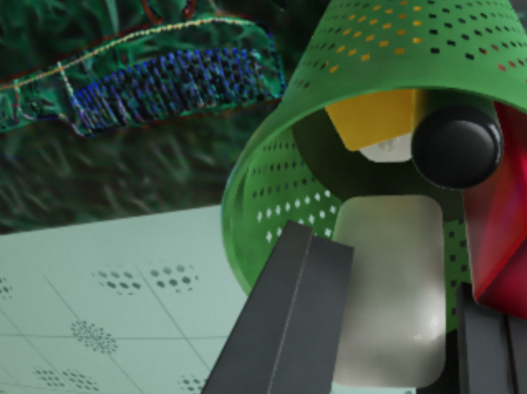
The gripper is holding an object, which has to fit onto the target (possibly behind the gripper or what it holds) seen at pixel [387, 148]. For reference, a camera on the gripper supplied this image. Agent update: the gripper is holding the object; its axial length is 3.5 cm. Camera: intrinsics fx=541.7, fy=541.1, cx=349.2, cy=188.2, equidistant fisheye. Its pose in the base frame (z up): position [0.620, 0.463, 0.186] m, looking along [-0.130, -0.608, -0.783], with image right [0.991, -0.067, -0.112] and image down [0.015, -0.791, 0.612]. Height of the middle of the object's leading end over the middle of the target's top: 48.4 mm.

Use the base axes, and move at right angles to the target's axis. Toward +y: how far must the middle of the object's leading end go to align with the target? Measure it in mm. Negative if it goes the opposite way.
-10.1
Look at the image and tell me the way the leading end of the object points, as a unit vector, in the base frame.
[-0.01, -0.08, -1.00]
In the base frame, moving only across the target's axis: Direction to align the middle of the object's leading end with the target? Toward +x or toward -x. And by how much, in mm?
-x, 3.9 mm
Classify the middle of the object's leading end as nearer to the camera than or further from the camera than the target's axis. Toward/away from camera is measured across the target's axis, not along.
Nearer
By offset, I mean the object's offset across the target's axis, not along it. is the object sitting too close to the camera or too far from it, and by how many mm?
too close to the camera, 10.4 mm
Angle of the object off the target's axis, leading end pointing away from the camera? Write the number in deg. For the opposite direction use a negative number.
4.5
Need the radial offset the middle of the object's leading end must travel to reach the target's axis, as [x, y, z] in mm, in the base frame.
[-3.9, -10.1, 0.0]
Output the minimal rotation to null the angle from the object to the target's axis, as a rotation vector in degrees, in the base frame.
[4, 0, 0]
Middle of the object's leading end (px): (391, 234)
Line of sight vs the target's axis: 33.6°
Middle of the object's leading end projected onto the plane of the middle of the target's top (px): (400, 118)
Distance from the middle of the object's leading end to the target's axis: 10.8 mm
